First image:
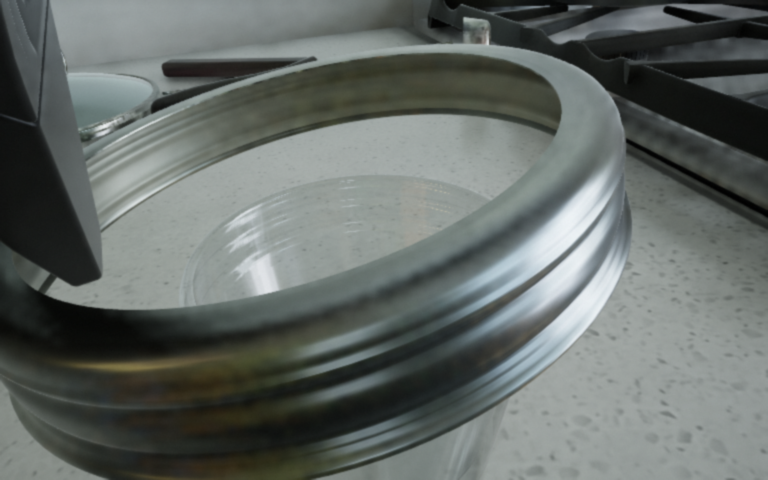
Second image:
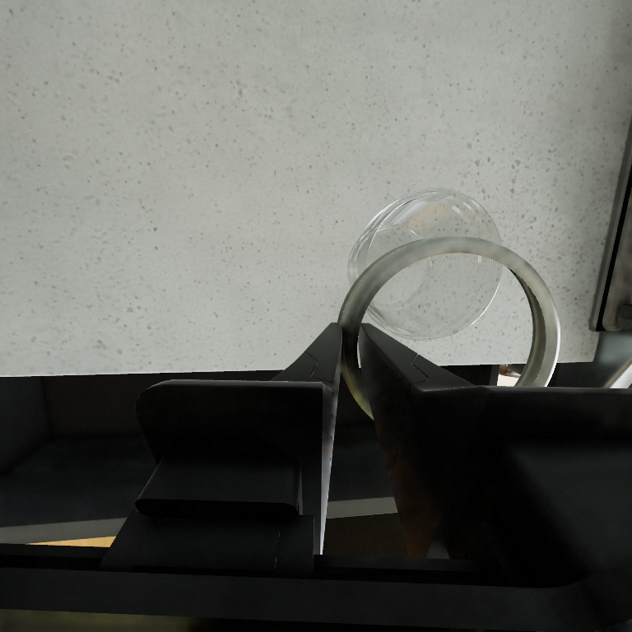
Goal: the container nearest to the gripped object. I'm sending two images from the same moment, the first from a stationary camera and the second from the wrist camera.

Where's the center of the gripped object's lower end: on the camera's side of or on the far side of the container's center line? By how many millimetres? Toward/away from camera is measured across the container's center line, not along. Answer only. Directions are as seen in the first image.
camera's side, 33.9 mm

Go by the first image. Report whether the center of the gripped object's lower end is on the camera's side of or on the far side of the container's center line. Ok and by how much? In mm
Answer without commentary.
camera's side, 33.9 mm

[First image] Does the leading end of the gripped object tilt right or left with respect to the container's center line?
right

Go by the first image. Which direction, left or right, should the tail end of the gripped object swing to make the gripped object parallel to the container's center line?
right
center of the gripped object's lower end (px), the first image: [317, 226]
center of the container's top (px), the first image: [360, 247]
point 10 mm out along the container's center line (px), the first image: [356, 210]
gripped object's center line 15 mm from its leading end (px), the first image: [289, 138]
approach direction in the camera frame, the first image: [0.05, 0.84, 0.53]
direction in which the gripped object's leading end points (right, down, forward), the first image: [0.20, 0.82, 0.53]
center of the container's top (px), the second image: [435, 268]
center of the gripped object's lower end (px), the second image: [433, 339]
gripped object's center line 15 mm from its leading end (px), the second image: [450, 347]
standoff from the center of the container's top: 26.7 mm
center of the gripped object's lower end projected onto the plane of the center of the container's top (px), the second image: [406, 326]
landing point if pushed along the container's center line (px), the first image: [334, 352]
